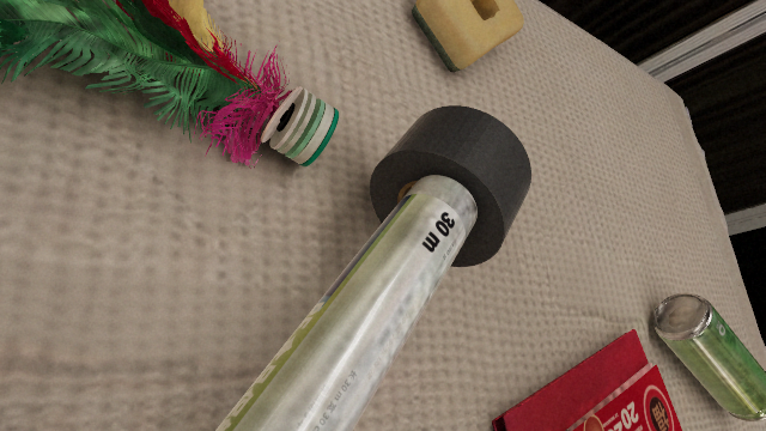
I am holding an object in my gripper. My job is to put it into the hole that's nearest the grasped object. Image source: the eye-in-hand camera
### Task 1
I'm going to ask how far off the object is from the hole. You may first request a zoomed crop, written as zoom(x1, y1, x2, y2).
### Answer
zoom(230, 0, 610, 380)
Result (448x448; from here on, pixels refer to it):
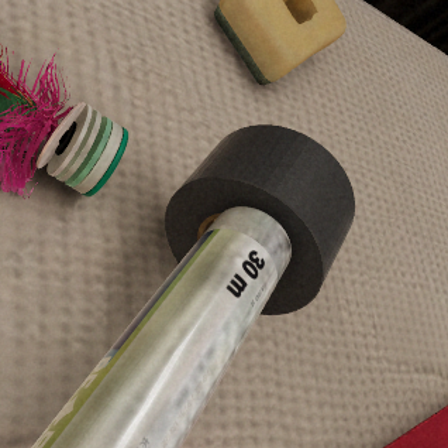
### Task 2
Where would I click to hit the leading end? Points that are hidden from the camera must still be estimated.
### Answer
(253, 240)
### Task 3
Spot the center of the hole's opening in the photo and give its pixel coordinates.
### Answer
(239, 251)
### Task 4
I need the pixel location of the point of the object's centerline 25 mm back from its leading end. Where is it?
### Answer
(228, 275)
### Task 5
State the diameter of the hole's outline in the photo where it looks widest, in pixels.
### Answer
85
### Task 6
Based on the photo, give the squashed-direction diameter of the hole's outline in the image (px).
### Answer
58
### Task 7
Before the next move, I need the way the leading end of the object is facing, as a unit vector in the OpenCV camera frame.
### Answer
[0.49, -0.60, 0.64]
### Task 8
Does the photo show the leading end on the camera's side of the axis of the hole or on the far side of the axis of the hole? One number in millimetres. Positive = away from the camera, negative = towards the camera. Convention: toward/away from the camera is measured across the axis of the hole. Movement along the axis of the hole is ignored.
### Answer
-13.0
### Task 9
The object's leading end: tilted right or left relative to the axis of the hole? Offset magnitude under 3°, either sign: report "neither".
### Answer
neither
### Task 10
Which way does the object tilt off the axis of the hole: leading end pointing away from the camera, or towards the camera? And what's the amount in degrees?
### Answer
1° away
